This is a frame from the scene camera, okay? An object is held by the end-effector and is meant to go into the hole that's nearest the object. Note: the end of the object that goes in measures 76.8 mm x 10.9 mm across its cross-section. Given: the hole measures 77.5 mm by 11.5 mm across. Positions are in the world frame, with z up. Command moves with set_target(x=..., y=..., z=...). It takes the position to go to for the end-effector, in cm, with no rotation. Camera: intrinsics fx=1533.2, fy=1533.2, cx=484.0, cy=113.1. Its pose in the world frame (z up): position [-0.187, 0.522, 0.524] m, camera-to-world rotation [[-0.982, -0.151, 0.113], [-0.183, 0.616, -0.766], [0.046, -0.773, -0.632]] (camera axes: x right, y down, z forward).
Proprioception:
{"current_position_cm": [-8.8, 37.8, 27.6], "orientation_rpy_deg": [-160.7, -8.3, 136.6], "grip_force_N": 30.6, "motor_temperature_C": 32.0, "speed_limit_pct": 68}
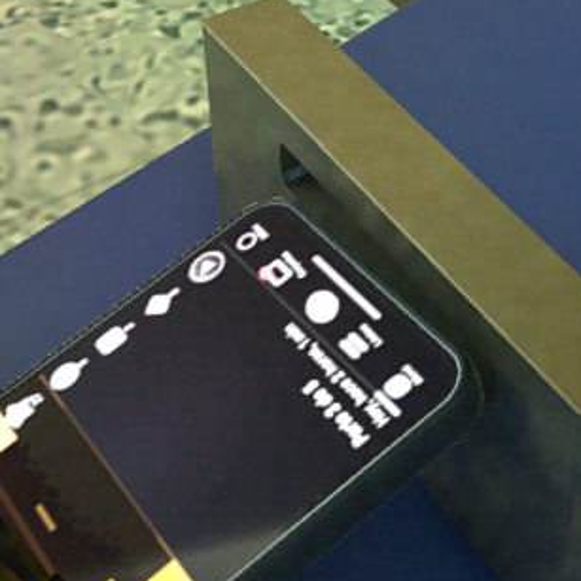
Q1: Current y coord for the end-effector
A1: 37.8 cm
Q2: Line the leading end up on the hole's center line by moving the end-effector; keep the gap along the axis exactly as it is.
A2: set_target(x=-8.4, y=37.4, z=27.5)
